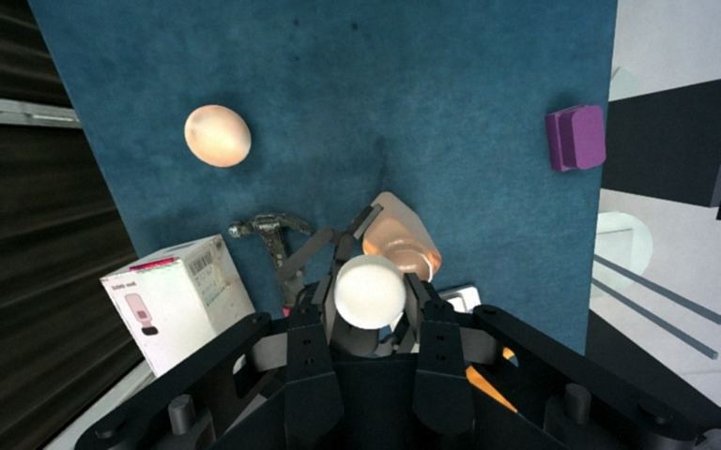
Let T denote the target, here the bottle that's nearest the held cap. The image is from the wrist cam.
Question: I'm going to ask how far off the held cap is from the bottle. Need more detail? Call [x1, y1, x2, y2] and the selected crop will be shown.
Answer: [280, 210, 500, 430]
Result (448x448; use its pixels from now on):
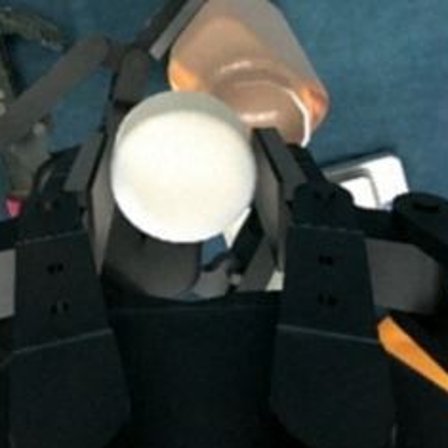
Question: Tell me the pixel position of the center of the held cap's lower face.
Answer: (182,152)
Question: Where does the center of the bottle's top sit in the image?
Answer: (256,128)
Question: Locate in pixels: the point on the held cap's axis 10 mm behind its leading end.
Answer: (183,170)
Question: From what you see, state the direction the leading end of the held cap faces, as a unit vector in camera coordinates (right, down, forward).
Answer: [0.01, -0.27, 0.96]
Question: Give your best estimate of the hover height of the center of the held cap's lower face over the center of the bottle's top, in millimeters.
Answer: 19.7
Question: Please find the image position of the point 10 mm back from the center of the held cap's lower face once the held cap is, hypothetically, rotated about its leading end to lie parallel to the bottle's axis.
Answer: (181,170)
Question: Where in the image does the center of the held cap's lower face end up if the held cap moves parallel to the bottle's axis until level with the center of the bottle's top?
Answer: (184,123)
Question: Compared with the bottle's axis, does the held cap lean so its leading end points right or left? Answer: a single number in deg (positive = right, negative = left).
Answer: -3
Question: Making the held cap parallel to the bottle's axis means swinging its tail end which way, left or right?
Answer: left
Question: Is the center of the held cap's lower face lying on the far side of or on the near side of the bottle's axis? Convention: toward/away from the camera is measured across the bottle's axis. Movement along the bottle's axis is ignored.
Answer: near side
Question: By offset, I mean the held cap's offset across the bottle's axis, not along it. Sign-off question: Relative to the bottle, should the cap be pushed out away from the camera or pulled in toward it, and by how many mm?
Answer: Out away from the camera, 3.8 mm
